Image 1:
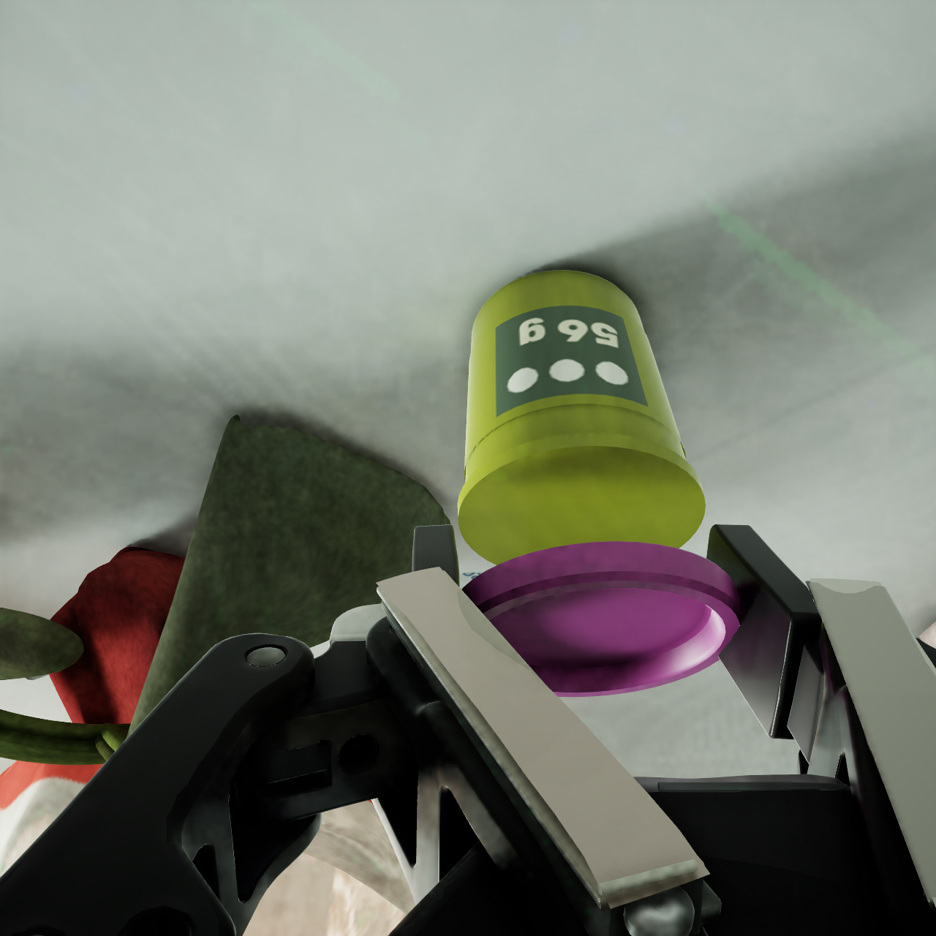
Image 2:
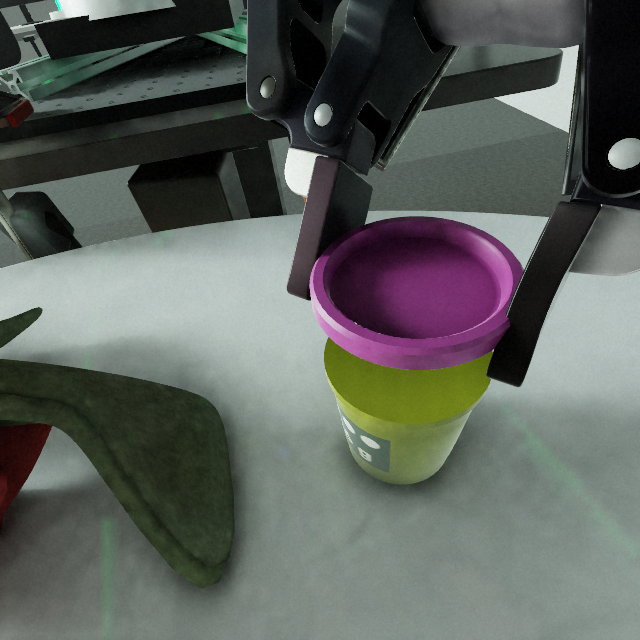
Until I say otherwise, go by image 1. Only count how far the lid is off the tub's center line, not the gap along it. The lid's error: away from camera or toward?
Toward the camera.

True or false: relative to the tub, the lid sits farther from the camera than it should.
False

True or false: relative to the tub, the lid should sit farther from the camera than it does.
True
